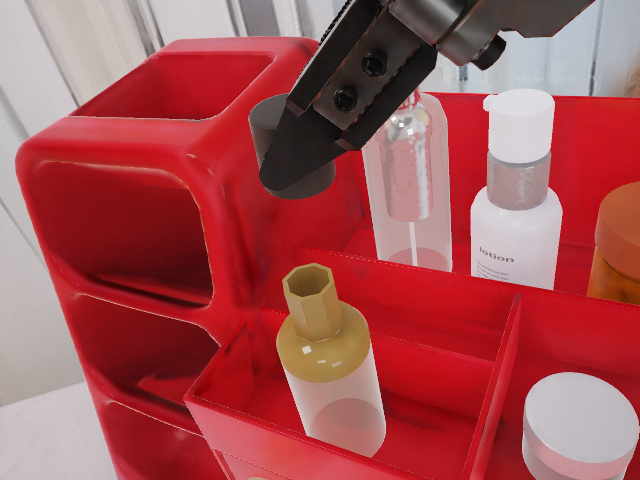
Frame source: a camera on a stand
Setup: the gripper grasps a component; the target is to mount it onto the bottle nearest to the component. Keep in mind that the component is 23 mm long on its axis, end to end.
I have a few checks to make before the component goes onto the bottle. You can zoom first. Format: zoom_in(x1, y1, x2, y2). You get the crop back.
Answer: zoom_in(170, 70, 400, 300)
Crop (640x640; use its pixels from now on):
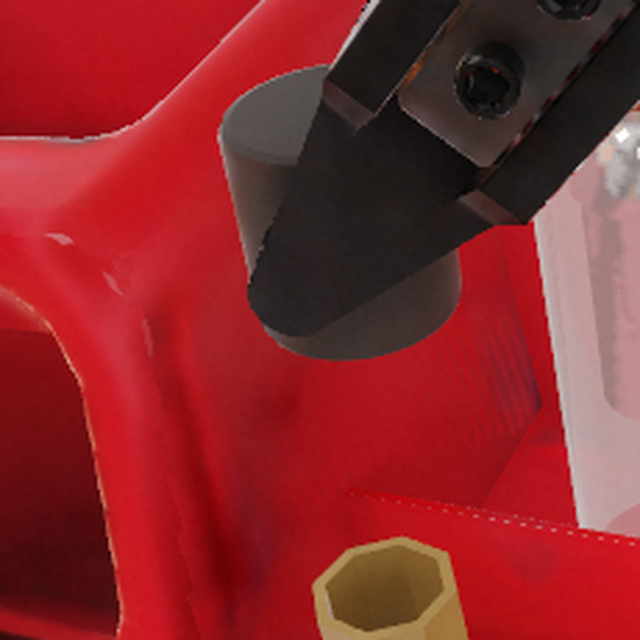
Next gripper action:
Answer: Swing the component's back end 3° left and 2° away from the camera, pivoting on its leading end. Shift the component 5.1 mm left and 8.5 mm towards the camera. Then guide it straight on.
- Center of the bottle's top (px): (384, 587)
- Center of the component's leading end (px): (361, 304)
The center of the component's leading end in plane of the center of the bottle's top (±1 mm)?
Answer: No
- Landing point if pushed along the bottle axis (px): (414, 531)
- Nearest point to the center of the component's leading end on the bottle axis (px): (324, 358)
